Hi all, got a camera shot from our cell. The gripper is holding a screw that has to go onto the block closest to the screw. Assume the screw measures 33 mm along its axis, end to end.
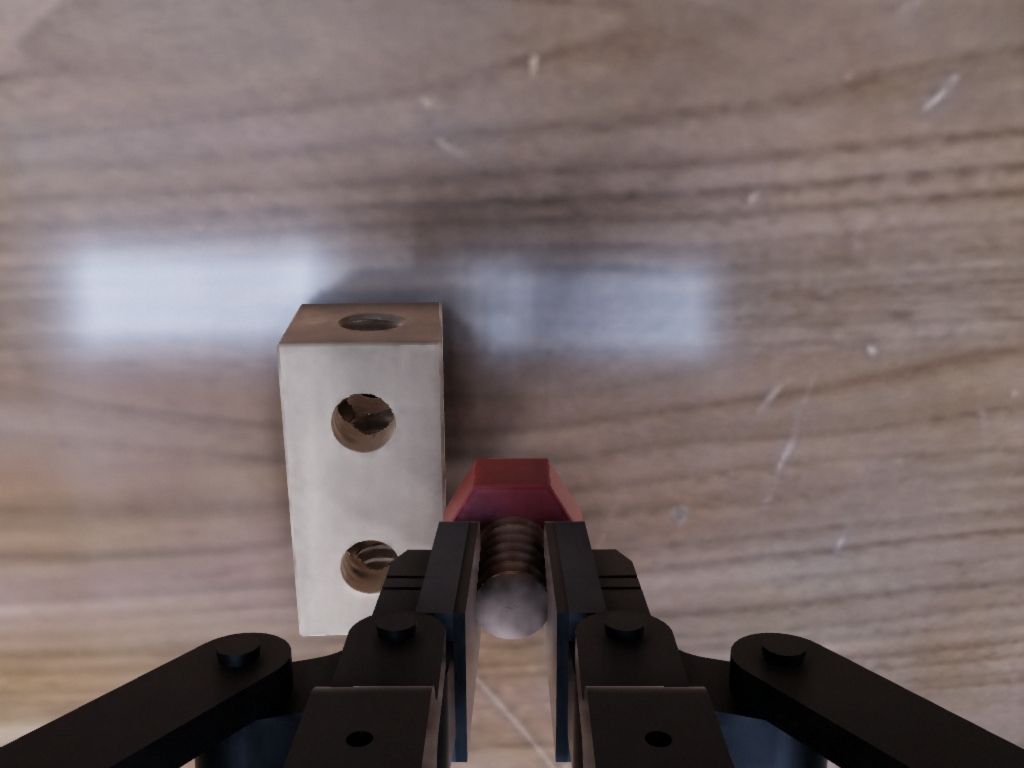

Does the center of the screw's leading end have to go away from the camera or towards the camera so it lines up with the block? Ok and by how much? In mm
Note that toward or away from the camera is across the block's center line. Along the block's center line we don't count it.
towards, 2.0 mm

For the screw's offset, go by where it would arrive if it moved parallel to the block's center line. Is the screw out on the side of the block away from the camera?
Yes

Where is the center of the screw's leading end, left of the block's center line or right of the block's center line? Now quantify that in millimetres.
right, 27.4 mm

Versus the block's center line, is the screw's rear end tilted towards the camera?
no

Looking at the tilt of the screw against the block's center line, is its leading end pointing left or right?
right

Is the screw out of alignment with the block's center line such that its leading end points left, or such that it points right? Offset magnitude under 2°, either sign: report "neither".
right
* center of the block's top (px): (367, 497)
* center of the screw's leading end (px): (512, 510)
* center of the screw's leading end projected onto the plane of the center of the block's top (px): (511, 505)
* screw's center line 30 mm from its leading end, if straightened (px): (525, 595)
